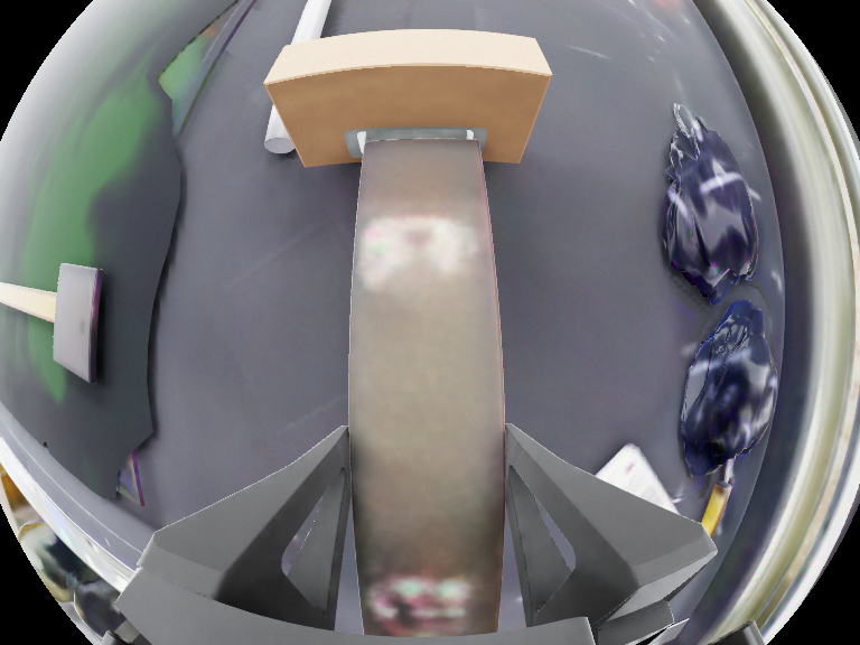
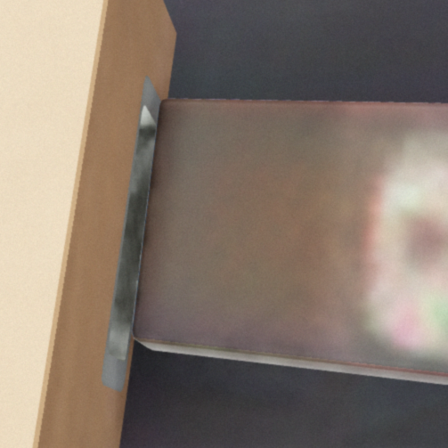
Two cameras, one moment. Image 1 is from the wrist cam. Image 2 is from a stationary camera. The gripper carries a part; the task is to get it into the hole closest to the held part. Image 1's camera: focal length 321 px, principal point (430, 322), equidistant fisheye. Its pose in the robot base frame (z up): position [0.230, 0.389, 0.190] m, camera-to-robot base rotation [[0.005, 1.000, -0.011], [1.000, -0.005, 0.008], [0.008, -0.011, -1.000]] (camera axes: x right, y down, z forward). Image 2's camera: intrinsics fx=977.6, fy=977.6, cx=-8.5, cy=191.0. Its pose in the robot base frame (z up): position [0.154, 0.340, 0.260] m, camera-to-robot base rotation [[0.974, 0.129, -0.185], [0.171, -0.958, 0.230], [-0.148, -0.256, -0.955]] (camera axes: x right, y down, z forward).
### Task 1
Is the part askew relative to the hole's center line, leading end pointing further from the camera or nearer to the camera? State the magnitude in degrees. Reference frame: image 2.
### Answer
further, 0.8°
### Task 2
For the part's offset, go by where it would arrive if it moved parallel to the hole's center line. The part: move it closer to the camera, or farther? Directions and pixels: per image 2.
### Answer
Closer
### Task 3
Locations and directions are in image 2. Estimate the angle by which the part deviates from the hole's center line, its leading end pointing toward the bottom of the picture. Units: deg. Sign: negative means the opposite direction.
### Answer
0.9
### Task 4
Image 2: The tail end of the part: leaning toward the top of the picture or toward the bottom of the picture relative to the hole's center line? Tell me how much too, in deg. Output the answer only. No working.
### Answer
up, 0.9°
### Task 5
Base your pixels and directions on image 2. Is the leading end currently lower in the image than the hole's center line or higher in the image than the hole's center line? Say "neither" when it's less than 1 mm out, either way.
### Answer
higher
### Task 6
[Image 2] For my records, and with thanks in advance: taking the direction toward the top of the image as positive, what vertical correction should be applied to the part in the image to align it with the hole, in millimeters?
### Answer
-3 mm
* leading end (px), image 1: (422, 148)
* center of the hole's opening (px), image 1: (415, 141)
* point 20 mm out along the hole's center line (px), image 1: (414, 173)
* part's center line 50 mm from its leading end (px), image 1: (423, 240)
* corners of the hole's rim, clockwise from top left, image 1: (356, 132), (474, 130), (470, 153), (362, 155)
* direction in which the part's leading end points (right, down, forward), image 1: [-0.02, -0.97, 0.23]
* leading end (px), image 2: (150, 222)
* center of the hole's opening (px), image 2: (134, 233)
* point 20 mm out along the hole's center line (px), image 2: (231, 242)
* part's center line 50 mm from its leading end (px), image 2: (408, 240)
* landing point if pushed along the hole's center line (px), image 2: (138, 221)
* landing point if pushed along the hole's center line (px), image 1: (422, 144)
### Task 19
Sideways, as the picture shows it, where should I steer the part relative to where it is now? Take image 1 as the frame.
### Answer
Further left
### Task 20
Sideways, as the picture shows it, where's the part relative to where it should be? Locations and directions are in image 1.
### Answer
Too far right
